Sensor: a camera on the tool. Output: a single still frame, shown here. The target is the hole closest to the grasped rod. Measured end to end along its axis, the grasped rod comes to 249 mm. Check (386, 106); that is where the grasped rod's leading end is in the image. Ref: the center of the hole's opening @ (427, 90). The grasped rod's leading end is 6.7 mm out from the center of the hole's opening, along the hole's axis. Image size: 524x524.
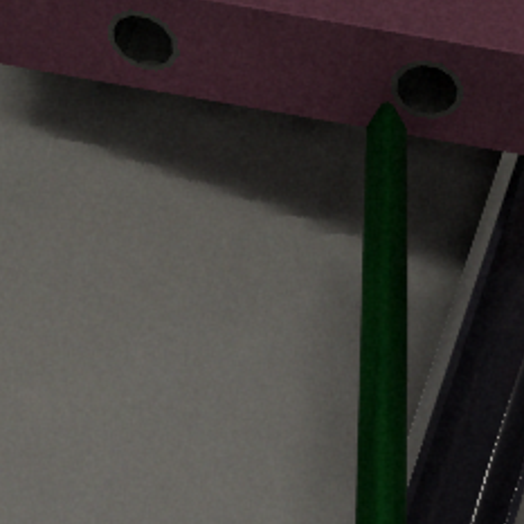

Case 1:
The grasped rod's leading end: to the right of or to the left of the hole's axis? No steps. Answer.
left
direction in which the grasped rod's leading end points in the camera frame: [0.02, -0.86, 0.50]
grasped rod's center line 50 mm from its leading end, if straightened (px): (346, 282)
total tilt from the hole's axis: 8.7°
